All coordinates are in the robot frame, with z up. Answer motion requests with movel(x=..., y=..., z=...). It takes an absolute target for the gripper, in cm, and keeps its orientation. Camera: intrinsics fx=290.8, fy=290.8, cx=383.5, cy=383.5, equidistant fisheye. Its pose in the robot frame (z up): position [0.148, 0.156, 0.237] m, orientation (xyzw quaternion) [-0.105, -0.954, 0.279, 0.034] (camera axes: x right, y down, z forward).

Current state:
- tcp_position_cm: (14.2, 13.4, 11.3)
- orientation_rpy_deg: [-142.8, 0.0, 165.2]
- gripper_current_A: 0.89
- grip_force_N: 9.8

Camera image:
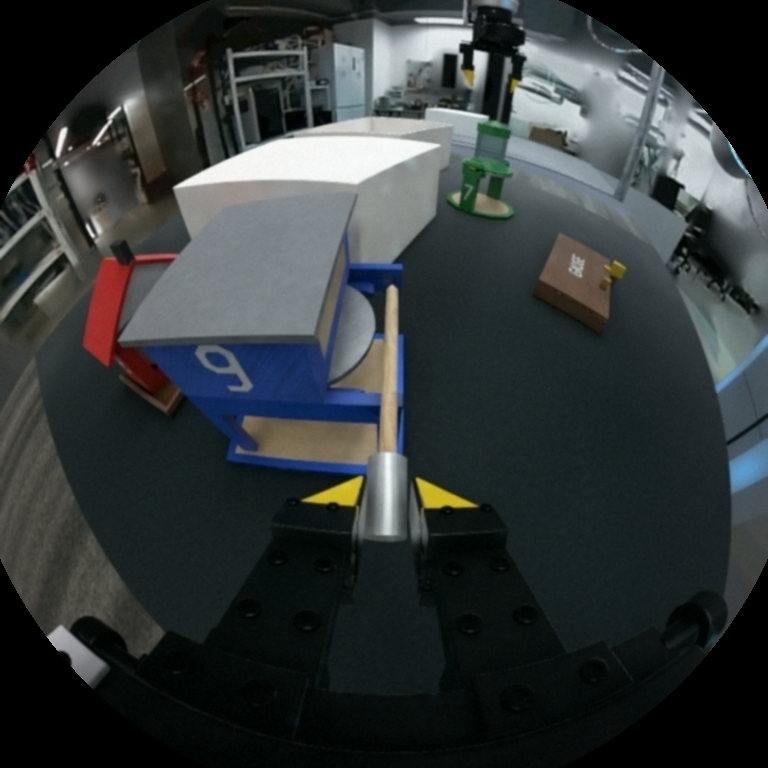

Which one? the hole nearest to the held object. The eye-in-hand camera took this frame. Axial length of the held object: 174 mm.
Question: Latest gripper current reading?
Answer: 0.89 A
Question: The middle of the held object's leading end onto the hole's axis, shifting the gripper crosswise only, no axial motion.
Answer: movel(x=14.5, y=13.3, z=10.9)
